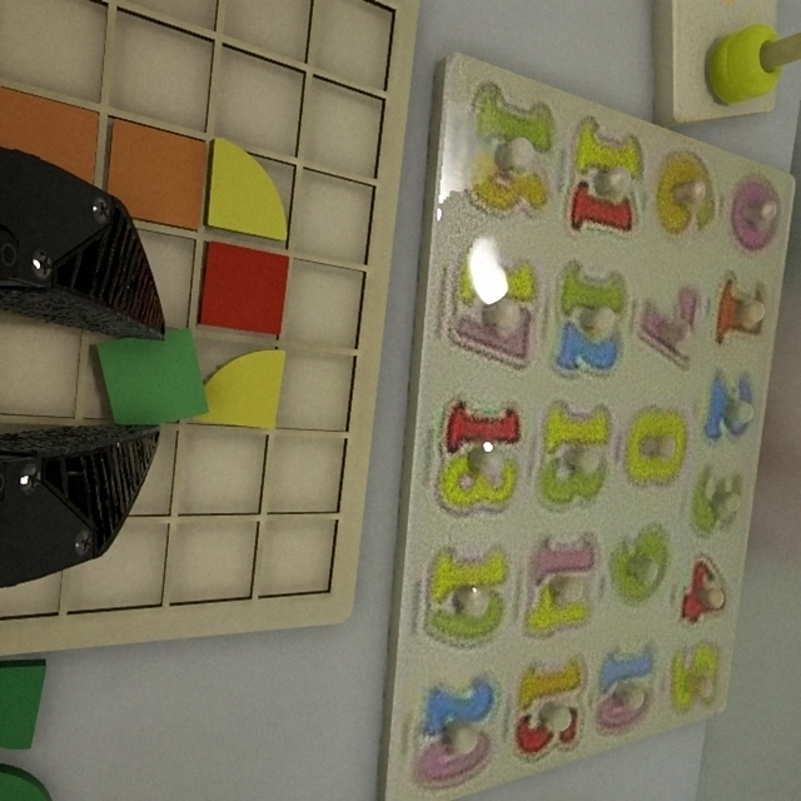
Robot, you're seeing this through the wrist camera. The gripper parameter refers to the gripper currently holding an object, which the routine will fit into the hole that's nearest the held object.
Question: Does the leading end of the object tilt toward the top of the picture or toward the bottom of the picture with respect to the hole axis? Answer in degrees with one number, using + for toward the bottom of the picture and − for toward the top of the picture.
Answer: 6

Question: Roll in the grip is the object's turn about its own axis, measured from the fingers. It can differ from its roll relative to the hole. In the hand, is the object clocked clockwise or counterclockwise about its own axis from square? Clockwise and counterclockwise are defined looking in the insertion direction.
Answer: counterclockwise

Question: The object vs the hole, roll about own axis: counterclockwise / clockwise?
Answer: counterclockwise

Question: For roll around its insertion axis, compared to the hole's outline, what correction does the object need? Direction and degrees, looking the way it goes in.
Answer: Clockwise 17°

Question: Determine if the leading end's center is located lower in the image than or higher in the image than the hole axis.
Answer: lower

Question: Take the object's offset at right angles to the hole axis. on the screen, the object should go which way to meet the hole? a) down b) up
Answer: b

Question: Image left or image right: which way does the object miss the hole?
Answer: Image right

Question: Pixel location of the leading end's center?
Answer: (153, 379)

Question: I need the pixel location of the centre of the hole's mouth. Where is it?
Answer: (136, 376)

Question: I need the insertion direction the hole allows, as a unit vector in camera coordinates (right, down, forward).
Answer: [-0.49, -0.12, 0.86]

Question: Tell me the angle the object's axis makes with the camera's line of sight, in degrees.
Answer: 4

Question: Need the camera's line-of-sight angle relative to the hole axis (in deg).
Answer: 9

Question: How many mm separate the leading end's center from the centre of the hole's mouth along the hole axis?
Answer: Hard to tell from nearly end-on: probably 0 to 14 mm. A side view would help.

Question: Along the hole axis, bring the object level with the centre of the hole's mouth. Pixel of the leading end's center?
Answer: (151, 378)
